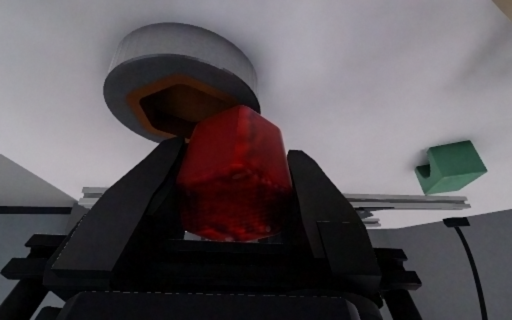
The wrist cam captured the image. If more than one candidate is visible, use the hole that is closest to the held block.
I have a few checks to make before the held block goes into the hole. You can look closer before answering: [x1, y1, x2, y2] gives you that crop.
[90, 0, 380, 290]
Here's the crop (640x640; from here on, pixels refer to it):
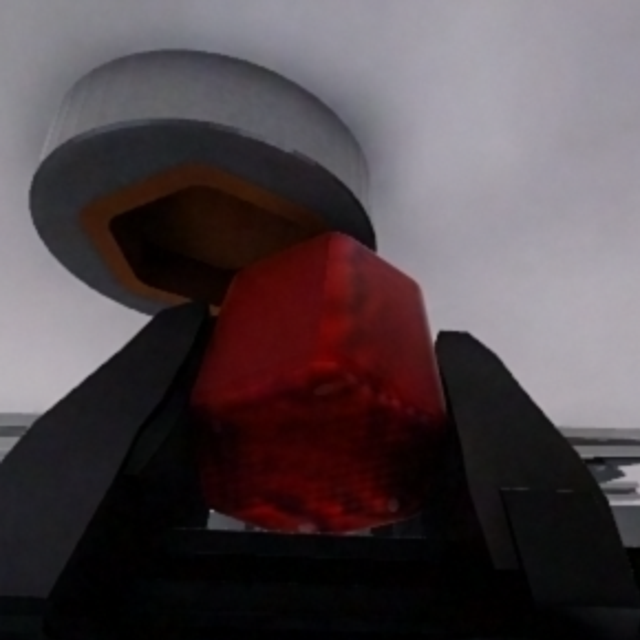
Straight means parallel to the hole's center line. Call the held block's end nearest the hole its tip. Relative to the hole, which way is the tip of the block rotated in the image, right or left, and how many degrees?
Right, 7 degrees
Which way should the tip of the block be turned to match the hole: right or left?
Left
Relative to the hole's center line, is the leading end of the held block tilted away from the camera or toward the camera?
Away
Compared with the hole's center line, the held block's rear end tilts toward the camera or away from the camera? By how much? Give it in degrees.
26° toward
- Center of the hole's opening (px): [218, 258]
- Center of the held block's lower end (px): [327, 321]
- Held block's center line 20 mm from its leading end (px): [322, 381]
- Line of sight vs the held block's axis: 34°
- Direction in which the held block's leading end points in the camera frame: [-0.01, -0.62, 0.79]
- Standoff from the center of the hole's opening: 15.9 mm
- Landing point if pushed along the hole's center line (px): [326, 262]
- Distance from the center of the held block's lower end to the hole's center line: 24.8 mm
